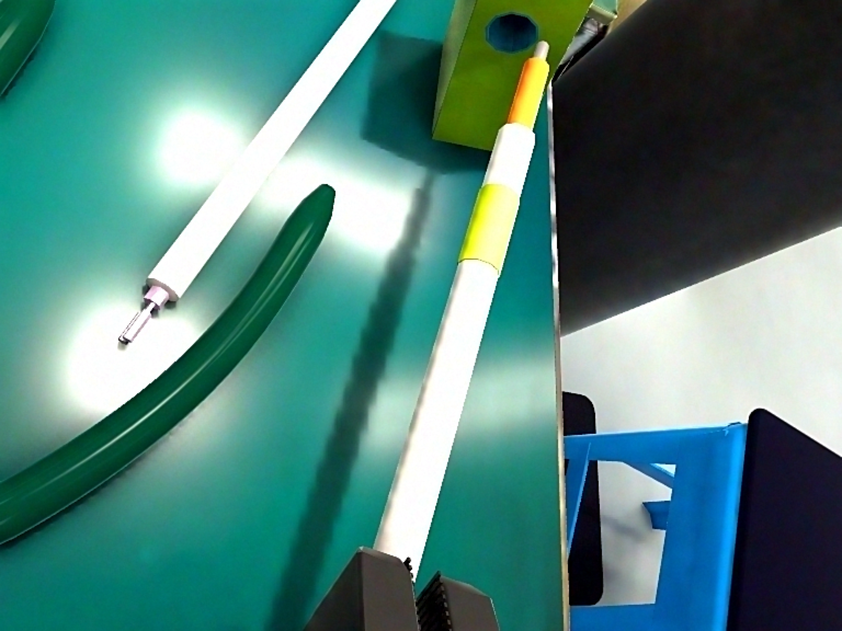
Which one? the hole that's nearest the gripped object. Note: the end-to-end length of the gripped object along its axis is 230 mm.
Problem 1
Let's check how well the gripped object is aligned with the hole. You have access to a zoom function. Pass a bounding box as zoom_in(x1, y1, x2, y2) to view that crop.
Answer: zoom_in(450, 0, 670, 220)
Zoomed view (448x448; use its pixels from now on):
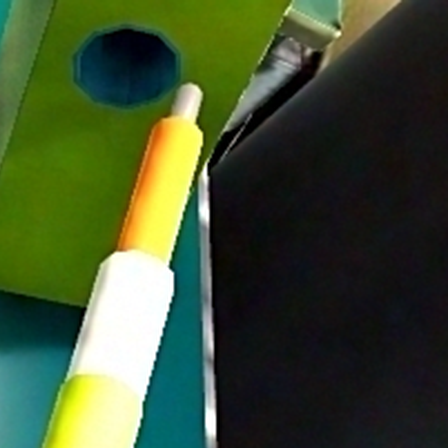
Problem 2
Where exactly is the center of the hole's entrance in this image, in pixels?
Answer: (126, 68)
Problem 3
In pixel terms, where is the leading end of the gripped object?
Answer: (190, 91)
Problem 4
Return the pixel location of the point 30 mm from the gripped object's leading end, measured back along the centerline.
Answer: (126, 313)
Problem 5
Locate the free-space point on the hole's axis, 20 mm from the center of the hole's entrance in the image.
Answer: (114, 219)
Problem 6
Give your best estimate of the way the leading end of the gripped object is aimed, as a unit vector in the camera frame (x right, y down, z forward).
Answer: [0.28, -0.88, 0.39]
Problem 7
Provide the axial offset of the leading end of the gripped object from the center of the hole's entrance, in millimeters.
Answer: 2.7 mm
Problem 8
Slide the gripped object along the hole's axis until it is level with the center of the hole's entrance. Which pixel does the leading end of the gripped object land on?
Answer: (191, 71)
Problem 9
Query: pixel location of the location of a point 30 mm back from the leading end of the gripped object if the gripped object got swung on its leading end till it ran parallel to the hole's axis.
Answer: (175, 329)
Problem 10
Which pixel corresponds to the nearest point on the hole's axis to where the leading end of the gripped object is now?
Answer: (125, 87)
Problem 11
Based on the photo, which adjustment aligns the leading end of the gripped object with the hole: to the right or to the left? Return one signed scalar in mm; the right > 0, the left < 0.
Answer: -6.9
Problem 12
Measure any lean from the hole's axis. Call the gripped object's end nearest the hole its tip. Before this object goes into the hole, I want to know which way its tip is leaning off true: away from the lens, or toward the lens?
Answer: Away from the lens
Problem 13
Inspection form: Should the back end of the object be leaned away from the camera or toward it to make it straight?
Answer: The back end should be leaned 3° away from the camera.
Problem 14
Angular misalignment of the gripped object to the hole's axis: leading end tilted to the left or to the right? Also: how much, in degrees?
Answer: Right, 9°
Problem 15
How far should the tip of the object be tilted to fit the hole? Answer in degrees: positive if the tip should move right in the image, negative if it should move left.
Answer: -9°
